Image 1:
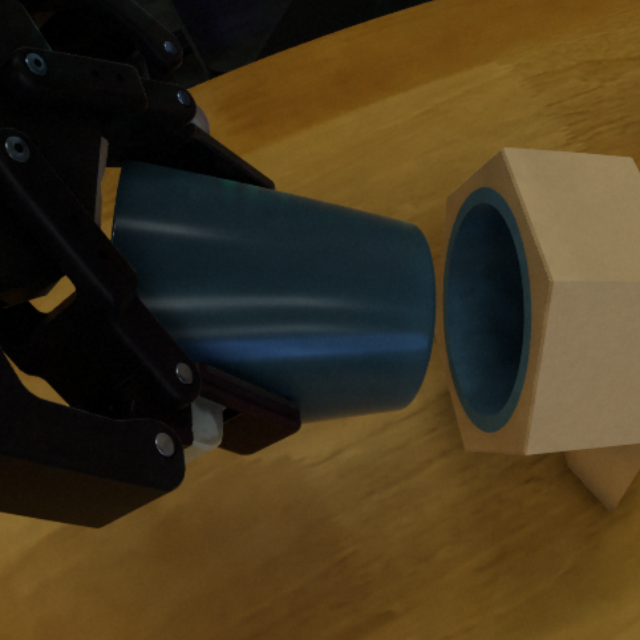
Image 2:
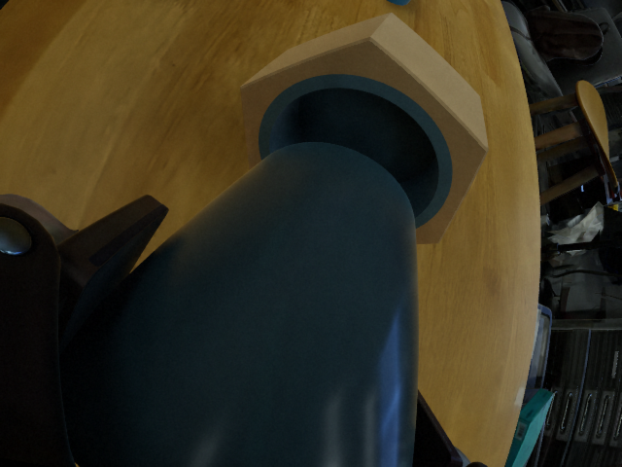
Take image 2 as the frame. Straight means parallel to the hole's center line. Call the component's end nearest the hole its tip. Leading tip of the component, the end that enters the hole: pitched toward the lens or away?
Away
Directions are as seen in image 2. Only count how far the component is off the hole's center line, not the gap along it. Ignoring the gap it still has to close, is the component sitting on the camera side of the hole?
No
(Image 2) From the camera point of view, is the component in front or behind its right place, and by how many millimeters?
Behind, 1.4 mm
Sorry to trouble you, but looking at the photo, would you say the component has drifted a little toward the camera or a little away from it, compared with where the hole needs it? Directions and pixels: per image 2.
away
